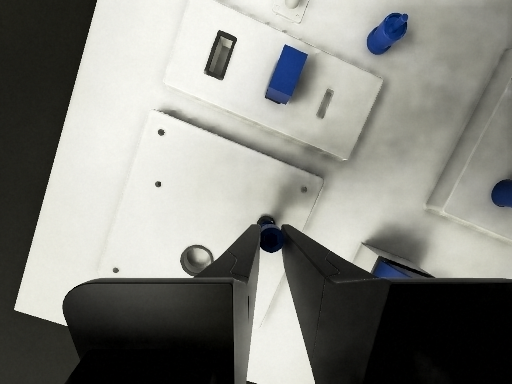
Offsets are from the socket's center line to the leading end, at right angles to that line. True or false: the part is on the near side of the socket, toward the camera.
False
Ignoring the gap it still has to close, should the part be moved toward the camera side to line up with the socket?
Yes
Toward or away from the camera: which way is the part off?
Away from the camera
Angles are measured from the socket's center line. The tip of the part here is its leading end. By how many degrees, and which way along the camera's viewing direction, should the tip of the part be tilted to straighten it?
5° toward the camera
